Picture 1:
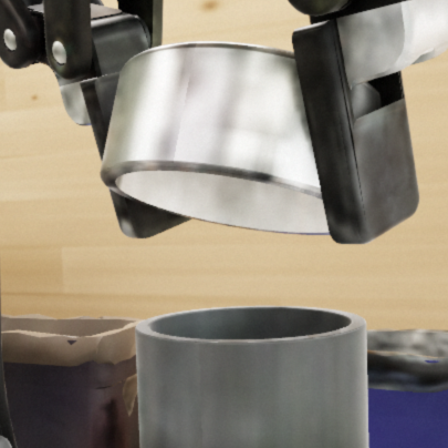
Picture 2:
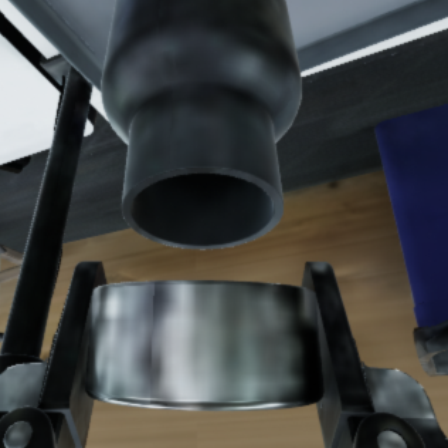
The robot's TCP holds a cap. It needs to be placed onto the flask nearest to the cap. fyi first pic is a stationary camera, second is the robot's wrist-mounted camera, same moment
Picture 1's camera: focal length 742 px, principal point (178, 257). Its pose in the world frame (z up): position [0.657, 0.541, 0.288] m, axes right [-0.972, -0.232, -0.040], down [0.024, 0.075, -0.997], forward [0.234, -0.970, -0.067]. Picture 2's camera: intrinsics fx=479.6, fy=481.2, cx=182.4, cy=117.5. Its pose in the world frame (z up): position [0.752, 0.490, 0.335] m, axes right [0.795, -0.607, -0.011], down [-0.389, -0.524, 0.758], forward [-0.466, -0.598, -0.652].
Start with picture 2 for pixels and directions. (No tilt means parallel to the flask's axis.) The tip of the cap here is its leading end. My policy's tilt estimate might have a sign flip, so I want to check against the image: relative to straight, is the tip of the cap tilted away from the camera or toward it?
The tip is tilted toward the camera.
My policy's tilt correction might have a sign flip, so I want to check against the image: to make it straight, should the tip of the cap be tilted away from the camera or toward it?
The tip should be tilted away from the camera.
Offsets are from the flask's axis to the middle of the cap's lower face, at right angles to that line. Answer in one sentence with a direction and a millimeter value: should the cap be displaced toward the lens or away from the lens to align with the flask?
It should be displaced 4 mm away from the lens.
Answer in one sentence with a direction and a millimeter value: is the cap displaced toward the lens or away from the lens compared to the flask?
It is displaced 4 mm toward the lens.
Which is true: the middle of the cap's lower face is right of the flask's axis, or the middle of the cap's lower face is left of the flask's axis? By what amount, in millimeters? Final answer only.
0 mm
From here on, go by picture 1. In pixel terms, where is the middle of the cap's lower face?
(233, 205)
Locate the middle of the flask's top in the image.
(248, 321)
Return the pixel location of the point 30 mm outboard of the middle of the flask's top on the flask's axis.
(244, 178)
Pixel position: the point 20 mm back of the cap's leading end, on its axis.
(250, 112)
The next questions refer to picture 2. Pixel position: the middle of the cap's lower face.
(203, 291)
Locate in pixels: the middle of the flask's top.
(202, 213)
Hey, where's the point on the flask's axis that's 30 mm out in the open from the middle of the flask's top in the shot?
(204, 318)
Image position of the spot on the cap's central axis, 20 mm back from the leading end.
(203, 379)
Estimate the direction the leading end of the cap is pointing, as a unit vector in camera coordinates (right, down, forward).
[0.01, -0.91, 0.41]
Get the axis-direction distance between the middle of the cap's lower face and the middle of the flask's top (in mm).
24 mm
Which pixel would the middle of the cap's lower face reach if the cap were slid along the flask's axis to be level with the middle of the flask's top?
(201, 207)
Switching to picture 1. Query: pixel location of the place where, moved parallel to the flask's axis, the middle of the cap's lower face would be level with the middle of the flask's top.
(237, 323)
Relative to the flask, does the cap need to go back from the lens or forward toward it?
Back from the lens, 3 mm.
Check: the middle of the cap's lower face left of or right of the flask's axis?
Left
